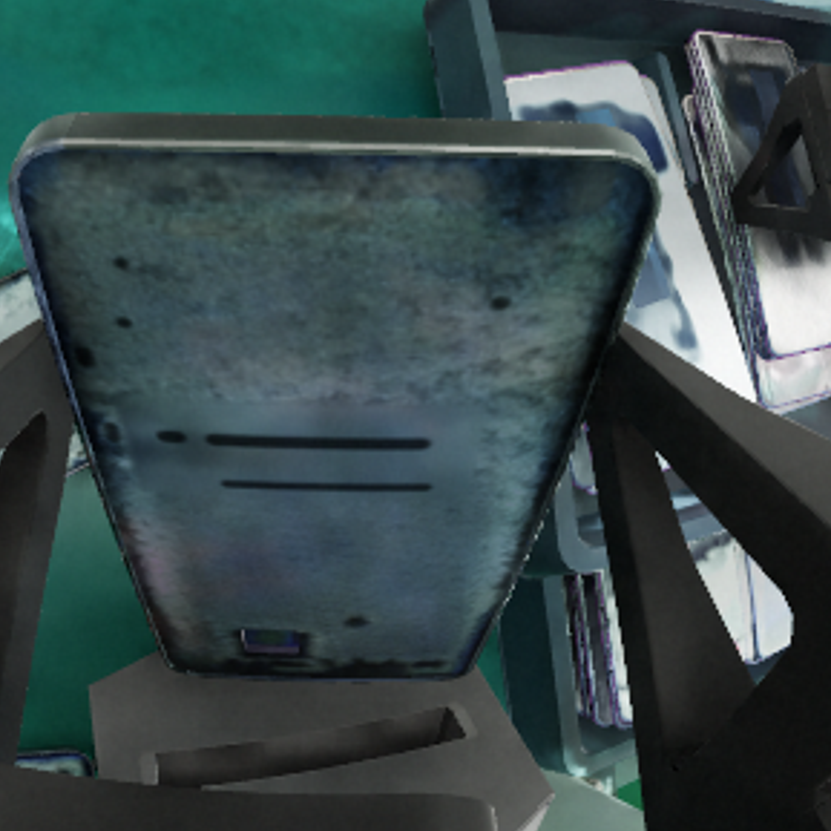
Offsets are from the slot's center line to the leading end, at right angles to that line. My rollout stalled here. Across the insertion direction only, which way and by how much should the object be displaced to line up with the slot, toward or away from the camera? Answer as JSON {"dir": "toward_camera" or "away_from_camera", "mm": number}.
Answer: {"dir": "toward_camera", "mm": 13.5}
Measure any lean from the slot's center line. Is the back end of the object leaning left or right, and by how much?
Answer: Left, 2°
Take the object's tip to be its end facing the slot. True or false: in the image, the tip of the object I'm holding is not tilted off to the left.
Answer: True
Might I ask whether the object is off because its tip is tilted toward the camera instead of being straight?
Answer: No
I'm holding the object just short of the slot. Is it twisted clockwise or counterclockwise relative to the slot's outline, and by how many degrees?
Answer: Clockwise, 16 degrees.
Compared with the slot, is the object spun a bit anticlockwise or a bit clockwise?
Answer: clockwise
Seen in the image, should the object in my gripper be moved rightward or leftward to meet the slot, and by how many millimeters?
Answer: Rightward, 1.6 mm
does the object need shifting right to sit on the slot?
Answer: yes
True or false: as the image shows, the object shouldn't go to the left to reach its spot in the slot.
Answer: True
